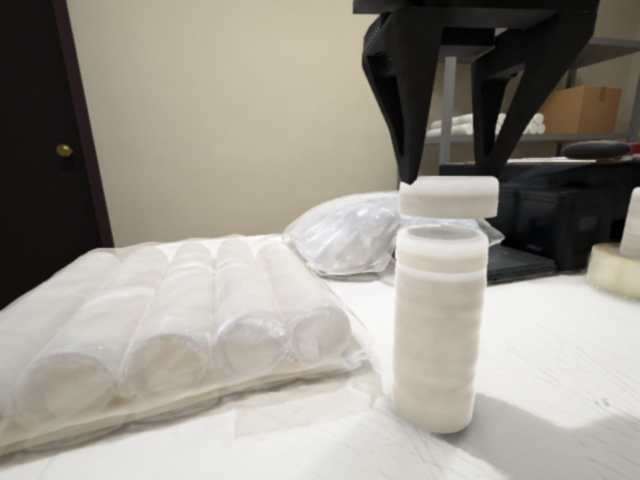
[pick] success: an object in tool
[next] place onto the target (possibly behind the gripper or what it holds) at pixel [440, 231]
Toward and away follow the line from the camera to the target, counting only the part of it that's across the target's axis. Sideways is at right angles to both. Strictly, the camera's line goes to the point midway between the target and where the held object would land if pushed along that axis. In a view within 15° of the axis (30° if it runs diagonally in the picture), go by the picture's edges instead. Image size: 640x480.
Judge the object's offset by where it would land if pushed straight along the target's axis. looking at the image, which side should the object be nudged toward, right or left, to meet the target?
left
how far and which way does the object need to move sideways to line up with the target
2 mm left
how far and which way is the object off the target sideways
2 mm right
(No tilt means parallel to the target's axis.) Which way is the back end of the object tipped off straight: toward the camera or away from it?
The back end is tipped away from the camera.
